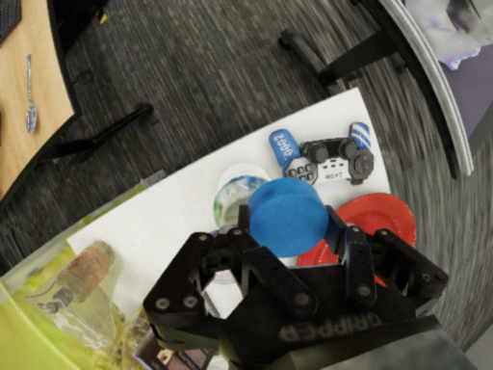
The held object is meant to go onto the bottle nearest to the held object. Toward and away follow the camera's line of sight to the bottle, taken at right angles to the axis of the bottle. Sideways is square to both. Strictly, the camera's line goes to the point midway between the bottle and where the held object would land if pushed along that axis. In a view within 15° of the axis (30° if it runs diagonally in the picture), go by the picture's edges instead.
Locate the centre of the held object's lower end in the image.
(284, 211)
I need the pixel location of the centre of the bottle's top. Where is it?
(250, 224)
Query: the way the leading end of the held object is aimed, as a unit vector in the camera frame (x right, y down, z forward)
[-0.02, -0.49, 0.87]
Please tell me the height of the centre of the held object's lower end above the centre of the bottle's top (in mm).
14.6 mm
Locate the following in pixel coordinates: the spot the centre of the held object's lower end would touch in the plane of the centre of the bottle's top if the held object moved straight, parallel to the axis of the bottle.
(280, 205)
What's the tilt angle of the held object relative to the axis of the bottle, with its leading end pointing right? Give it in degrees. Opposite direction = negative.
7
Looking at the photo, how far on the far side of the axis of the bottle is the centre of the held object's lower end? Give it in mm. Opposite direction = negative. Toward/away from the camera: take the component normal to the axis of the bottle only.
-7.4
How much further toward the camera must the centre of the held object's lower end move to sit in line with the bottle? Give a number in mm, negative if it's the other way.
-7.4
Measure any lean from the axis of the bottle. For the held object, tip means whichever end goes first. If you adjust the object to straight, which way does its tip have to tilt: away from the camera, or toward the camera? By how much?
Away from the camera, 15 degrees
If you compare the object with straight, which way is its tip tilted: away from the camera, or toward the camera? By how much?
Toward the camera, 15 degrees
